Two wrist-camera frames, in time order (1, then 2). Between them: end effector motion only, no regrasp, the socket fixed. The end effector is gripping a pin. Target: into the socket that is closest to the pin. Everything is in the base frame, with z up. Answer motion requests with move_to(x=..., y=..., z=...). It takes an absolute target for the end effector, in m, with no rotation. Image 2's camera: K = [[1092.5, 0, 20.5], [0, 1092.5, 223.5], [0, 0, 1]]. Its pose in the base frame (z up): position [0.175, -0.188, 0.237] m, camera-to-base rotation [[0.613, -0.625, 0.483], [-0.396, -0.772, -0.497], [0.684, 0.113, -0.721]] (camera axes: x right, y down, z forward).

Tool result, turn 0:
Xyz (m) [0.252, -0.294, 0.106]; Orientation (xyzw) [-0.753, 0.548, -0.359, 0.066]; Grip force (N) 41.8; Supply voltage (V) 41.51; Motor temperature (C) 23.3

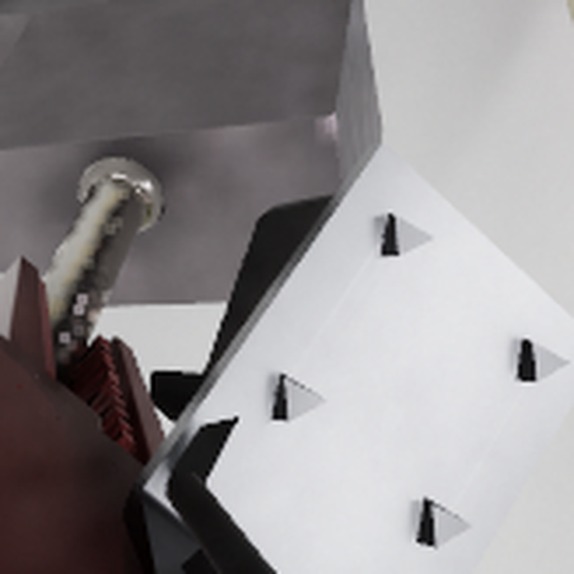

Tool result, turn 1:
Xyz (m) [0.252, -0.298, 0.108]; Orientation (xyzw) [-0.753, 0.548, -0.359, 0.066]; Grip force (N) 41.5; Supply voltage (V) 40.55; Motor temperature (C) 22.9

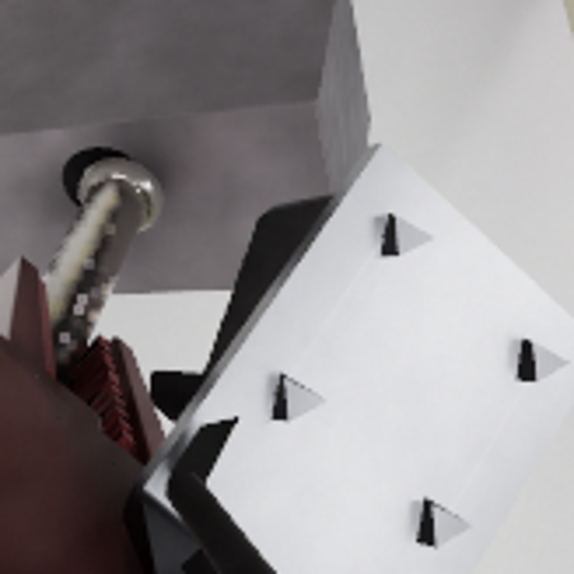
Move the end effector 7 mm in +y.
move_to(x=0.252, y=-0.291, z=0.108)
